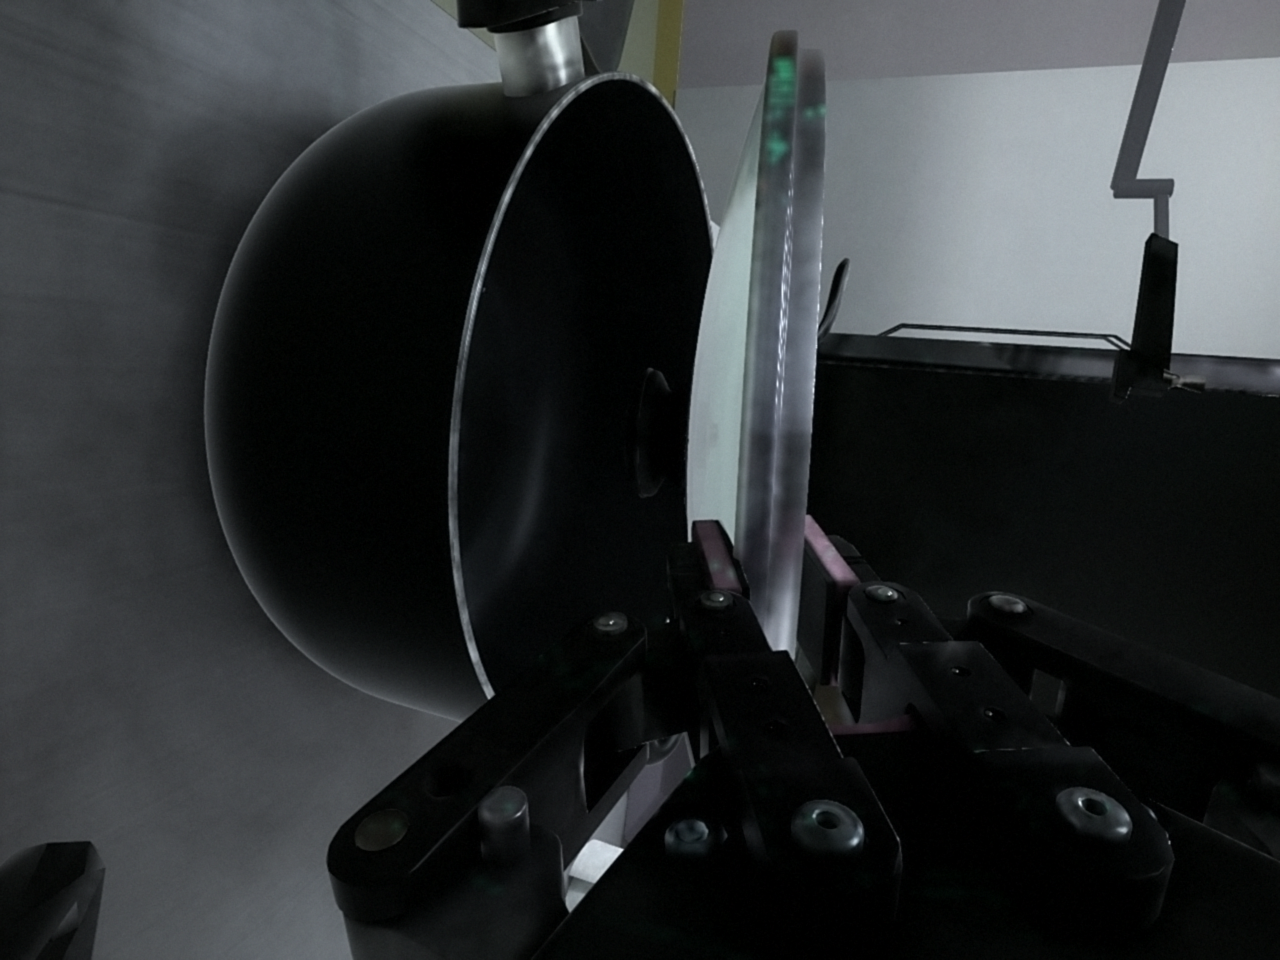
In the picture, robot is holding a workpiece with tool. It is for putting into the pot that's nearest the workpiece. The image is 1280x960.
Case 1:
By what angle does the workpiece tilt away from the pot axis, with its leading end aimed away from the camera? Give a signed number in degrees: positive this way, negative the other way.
-10
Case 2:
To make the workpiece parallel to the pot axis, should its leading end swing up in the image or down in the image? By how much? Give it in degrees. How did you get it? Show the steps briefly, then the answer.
Leading end at [626, 433]
50 mm back along its center line: [765, 440]
If it were straight, that would be at [762, 448]
The difference has a component of 8.6 px up in the image
At about 2.88 px/mm, that's 8.6 / 2.88 = 3.0 mm
Its tail end leans asin(3.0 / 50) = 3° that way, so its leading end points down in the image
Answer: up, 3 degrees
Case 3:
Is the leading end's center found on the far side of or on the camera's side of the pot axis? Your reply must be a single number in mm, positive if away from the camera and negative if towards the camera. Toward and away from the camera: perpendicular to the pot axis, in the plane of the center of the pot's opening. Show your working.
Leading end at [626, 433], pot at [635, 427]
Gap along the axis ≈ 3.3 mm
Pushed straight in, it lands at [618, 432]
Its miss has a component of 16.8 px towards the camera
Scale that way ≈ 0.95 px/mm
Offset = 16.8 / 0.95 = 17.7 mm
Answer: -17.7
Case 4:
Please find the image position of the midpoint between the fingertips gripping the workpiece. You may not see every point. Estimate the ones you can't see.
[747, 555]
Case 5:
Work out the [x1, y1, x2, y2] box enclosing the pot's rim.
[459, 82, 716, 741]
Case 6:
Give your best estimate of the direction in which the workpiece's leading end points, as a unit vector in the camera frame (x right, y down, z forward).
[-0.98, -0.06, 0.17]
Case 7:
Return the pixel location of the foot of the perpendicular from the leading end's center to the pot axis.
[643, 428]
